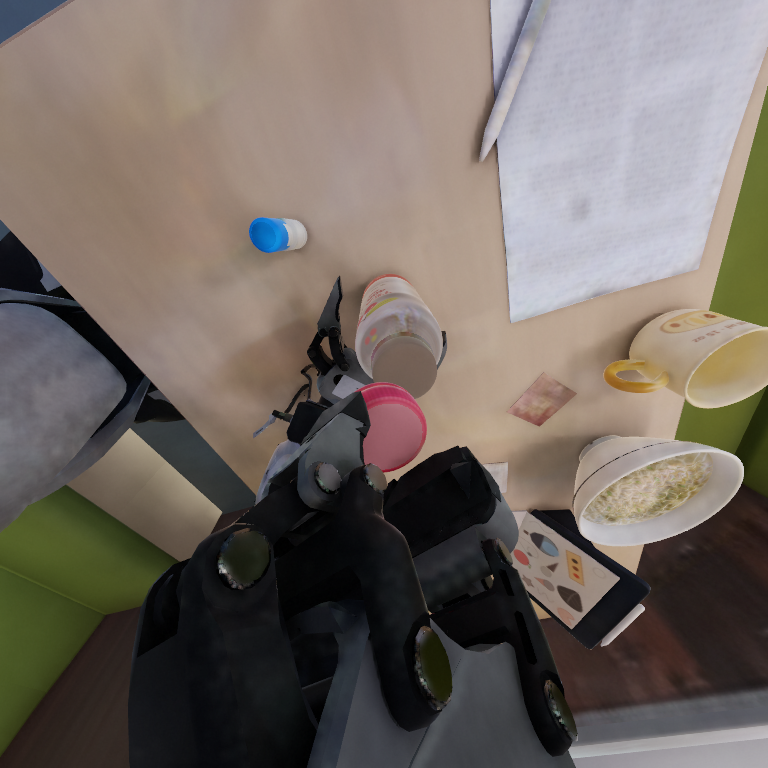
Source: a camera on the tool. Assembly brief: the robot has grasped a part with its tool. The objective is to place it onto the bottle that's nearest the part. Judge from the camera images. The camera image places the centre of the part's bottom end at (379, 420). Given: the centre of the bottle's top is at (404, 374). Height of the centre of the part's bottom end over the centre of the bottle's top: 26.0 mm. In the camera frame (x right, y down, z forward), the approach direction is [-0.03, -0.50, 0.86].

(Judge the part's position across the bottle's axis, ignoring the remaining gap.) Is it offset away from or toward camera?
Away
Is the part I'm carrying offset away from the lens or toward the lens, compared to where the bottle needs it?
It's offset away from the lens.
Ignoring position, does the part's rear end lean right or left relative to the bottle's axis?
right
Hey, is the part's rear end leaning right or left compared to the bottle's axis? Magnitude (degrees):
12° right
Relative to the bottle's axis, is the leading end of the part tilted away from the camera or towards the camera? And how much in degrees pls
9° away
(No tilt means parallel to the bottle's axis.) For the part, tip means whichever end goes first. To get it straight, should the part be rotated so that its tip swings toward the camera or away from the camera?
Toward the camera
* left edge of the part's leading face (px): (338, 428)
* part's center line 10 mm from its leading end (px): (383, 429)
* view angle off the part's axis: 30°
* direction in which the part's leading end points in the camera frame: [-0.22, -0.33, 0.92]
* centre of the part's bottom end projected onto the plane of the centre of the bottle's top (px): (378, 393)
